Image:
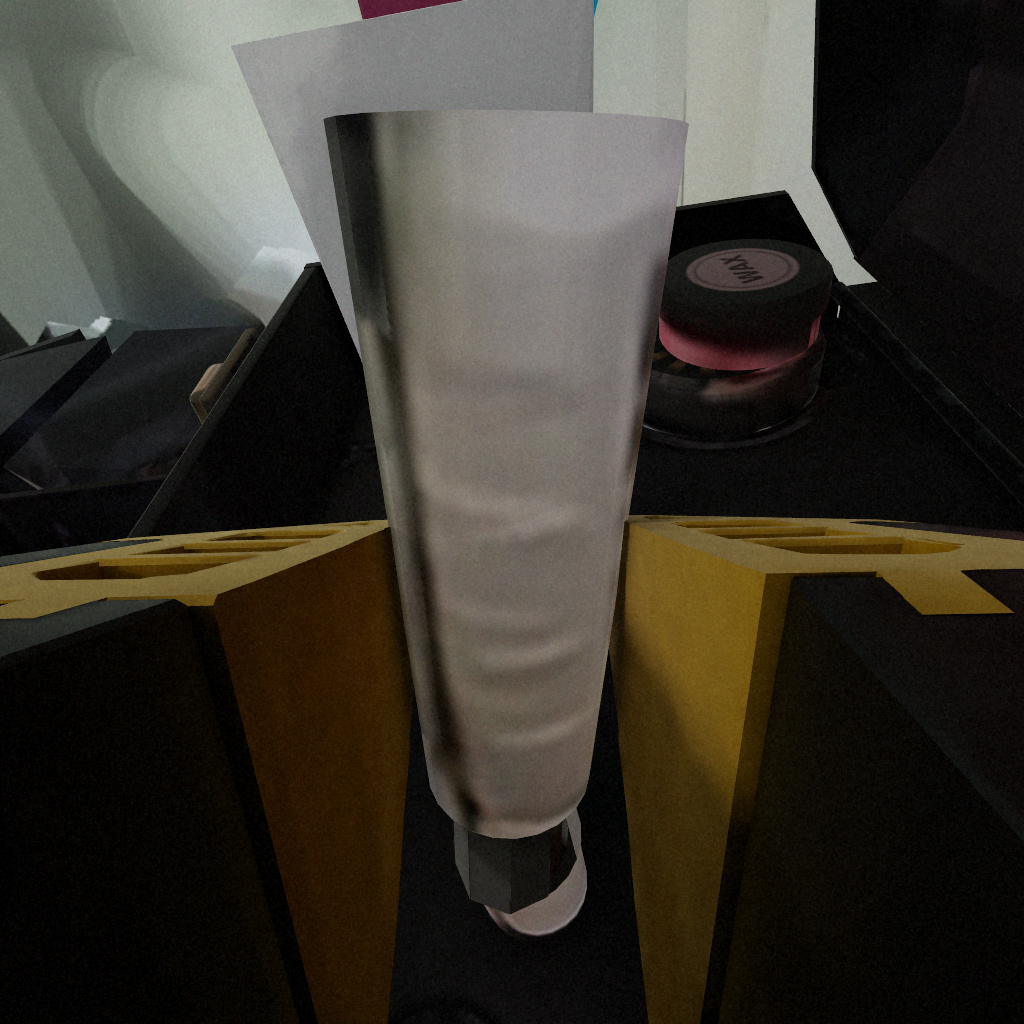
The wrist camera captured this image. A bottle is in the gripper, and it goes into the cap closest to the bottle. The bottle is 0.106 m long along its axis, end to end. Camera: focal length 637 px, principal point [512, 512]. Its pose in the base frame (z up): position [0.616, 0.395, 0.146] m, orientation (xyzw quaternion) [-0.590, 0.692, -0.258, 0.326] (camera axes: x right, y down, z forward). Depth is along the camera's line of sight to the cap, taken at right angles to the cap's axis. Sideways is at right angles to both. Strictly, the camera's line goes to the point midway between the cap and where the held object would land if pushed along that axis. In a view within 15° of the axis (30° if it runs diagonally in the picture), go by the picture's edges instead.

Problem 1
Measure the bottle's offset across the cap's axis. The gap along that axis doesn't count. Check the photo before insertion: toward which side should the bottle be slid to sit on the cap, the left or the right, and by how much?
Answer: The right, 3.1 mm
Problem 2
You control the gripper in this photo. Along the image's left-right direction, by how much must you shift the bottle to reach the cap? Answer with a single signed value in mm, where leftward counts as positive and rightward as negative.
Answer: -3.1 mm
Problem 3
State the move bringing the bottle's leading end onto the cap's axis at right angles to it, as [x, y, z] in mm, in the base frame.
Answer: [7.0, -1.2, 0.0]
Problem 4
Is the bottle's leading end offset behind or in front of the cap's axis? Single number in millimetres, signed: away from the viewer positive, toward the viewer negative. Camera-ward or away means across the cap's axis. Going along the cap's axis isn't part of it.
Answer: -6.5
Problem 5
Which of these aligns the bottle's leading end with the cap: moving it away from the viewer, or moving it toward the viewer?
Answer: away
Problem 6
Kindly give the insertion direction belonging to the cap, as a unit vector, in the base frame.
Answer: [0.00, 0.00, -1.00]
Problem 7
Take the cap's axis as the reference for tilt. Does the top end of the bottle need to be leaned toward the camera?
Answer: Yes
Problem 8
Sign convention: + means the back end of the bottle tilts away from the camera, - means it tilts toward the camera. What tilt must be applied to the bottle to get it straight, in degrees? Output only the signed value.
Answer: -10
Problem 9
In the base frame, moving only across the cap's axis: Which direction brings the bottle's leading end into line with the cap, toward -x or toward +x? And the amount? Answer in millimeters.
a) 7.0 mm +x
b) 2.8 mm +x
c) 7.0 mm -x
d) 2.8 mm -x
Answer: a
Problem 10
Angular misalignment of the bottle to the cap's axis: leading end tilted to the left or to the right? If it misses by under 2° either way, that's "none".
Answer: left
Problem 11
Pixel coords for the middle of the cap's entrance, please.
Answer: [516, 833]
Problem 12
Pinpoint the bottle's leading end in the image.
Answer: [507, 861]
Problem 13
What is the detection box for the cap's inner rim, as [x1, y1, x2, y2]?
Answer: [466, 783, 568, 889]
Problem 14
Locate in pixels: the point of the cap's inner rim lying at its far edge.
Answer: [499, 786]
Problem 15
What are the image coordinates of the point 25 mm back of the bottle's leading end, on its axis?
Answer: [508, 756]
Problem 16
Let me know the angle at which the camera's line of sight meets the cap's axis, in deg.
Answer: 23°
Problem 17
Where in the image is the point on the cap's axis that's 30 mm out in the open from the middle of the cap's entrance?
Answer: [488, 751]
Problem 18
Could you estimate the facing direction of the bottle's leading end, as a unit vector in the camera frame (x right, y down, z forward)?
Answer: [0.00, 0.88, 0.47]
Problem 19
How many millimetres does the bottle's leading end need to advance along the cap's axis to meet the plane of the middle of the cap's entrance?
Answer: 6.5 mm
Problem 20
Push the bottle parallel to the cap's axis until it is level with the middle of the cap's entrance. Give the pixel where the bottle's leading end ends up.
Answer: [513, 876]
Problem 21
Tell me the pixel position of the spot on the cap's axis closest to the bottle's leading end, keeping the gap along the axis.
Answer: [511, 817]
